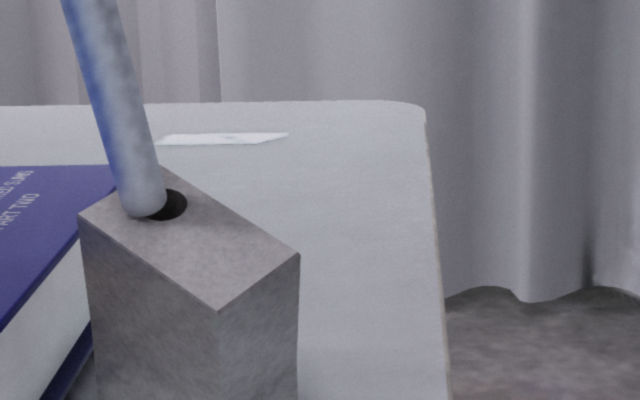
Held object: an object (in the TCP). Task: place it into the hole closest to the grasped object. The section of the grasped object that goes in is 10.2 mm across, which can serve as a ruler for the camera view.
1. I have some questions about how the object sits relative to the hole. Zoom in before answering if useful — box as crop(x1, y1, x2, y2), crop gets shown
crop(10, 70, 230, 290)
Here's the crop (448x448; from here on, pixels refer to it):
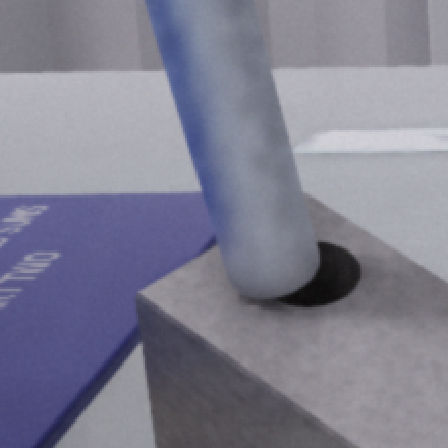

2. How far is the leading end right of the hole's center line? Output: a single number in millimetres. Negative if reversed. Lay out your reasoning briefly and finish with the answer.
Leading end at [275, 271], hole at [310, 273]
Gap along the axis ≈ 1.2 mm
Pushed straight in, it lands at [275, 279]
Its miss has a component of 34.9 px left
Scale that way ≈ 9.18 px/mm
Offset = 34.9 / 9.18 = 3.8 mm
=> -3.8

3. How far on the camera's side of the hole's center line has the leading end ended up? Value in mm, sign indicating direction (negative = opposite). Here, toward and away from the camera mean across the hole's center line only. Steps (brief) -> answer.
Leading end at [275, 271], hole at [310, 273]
Gap along the axis ≈ 1.2 mm
Pushed straight in, it lands at [275, 279]
Its miss has a component of 2.7 px closer to the camera
Scale that way ≈ 5.86 px/mm
Offset = 2.7 / 5.86 = 0.5 mm
=> 0.5

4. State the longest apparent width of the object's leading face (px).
94 px

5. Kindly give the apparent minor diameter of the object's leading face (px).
59 px

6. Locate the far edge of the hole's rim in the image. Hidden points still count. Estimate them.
[307, 241]

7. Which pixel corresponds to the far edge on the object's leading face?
[273, 241]

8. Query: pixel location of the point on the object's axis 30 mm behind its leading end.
[212, 50]

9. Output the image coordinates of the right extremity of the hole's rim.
[361, 270]

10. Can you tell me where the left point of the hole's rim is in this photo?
[259, 277]

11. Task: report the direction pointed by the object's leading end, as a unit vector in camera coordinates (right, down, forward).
[0.11, 0.74, 0.66]

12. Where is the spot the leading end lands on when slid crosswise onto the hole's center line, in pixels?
[309, 265]
